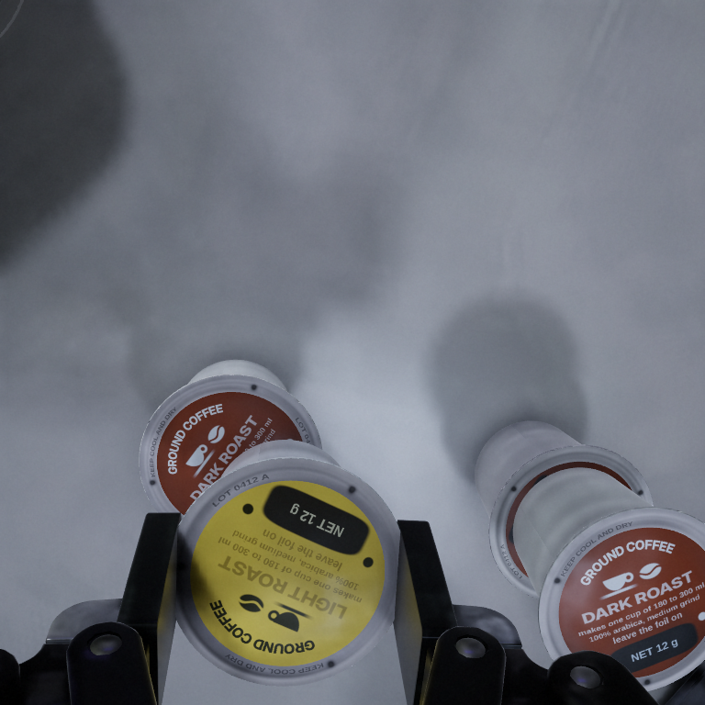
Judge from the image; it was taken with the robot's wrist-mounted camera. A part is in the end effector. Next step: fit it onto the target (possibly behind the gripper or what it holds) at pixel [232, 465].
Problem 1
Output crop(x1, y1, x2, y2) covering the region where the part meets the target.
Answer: crop(90, 310, 460, 680)
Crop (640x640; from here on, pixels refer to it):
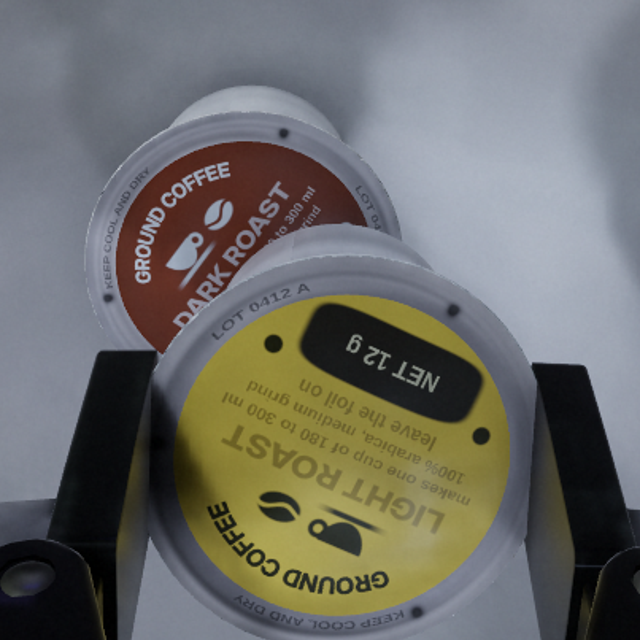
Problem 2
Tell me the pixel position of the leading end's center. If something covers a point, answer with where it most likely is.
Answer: (335, 340)
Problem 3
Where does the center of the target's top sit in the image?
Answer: (246, 267)
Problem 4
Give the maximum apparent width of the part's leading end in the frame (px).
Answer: 245
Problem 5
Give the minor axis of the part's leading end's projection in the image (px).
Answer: 233
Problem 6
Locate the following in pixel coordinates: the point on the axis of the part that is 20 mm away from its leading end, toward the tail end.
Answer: (338, 386)
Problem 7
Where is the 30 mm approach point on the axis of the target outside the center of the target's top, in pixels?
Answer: (240, 346)
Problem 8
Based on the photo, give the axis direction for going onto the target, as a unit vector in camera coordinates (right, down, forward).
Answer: [-0.11, -0.23, 0.97]
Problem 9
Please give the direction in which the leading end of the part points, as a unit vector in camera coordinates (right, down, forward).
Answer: [-0.10, -0.13, 0.99]
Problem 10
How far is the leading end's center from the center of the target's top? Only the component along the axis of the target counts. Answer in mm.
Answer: 13.6 mm
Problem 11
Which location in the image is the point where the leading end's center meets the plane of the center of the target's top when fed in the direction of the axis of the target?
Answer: (332, 306)
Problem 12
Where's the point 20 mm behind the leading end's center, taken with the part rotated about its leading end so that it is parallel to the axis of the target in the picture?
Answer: (339, 400)
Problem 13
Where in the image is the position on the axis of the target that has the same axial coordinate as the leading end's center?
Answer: (243, 300)
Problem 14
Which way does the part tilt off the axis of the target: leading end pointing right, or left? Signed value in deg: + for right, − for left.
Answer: 1
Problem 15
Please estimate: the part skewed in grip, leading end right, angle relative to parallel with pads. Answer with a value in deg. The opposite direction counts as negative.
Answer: -1
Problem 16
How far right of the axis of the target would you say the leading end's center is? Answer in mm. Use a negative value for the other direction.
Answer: 13.7
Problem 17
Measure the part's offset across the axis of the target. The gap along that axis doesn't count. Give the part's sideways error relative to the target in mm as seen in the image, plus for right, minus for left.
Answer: +13.7 mm
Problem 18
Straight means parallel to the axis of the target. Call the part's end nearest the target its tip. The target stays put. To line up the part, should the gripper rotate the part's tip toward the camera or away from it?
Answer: Rotate the tip 6° toward the camera.
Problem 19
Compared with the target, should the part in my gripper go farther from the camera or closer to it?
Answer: It should go closer to the camera.
